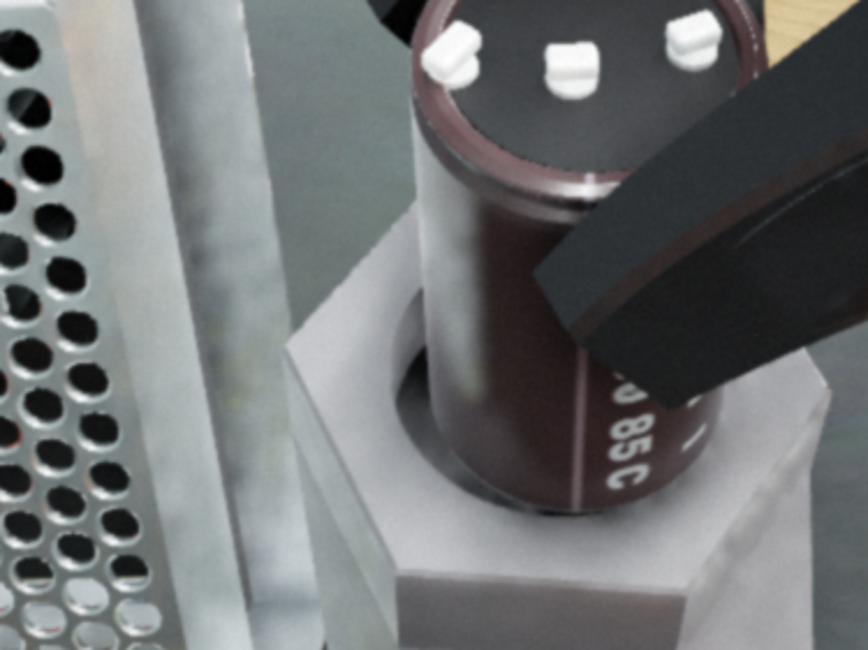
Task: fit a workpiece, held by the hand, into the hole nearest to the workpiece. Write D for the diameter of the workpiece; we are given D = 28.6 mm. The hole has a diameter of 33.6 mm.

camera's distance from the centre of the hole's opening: 21.5 cm
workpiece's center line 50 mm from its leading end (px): (591, 51)

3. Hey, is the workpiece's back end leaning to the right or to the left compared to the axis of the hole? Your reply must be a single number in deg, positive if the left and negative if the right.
+1
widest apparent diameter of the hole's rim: 337 px
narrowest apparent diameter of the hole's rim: 284 px
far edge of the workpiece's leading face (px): (586, 274)
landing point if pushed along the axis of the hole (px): (576, 401)

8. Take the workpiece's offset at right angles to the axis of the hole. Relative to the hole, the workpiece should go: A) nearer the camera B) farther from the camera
B
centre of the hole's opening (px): (559, 367)
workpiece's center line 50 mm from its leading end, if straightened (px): (606, 62)
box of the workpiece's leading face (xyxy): [431, 274, 720, 517]
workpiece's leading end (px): (577, 391)
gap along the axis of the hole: 2 mm

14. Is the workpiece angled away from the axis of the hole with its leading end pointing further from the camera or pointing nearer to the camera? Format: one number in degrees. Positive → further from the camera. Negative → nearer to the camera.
-1

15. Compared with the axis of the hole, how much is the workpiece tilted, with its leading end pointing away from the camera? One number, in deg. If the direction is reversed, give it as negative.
-1
